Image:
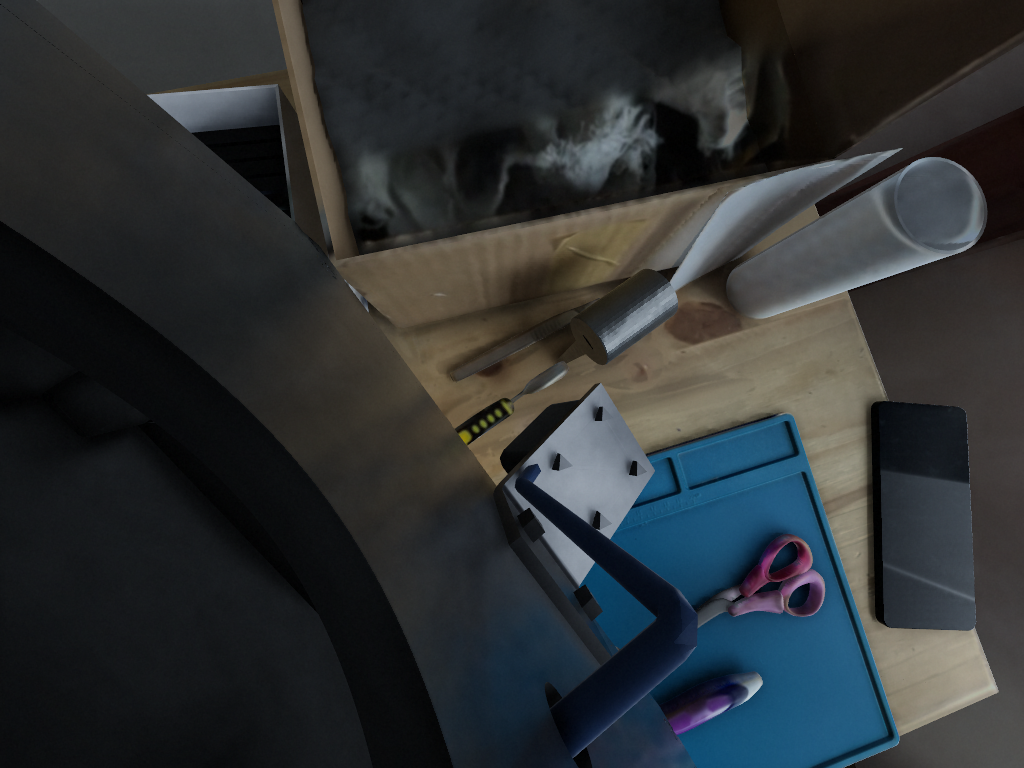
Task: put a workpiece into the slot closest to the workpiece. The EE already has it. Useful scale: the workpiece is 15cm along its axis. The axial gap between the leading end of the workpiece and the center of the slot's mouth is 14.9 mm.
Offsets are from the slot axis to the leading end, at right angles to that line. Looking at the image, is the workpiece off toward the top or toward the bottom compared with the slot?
It's off toward the bottom of the image.
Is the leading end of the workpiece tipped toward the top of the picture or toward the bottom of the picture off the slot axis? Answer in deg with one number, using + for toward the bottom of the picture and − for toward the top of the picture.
0
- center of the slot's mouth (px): (588, 342)
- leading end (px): (567, 364)
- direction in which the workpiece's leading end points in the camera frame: [0.82, -0.57, 0.10]
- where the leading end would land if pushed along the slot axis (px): (589, 348)
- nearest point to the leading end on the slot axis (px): (565, 358)
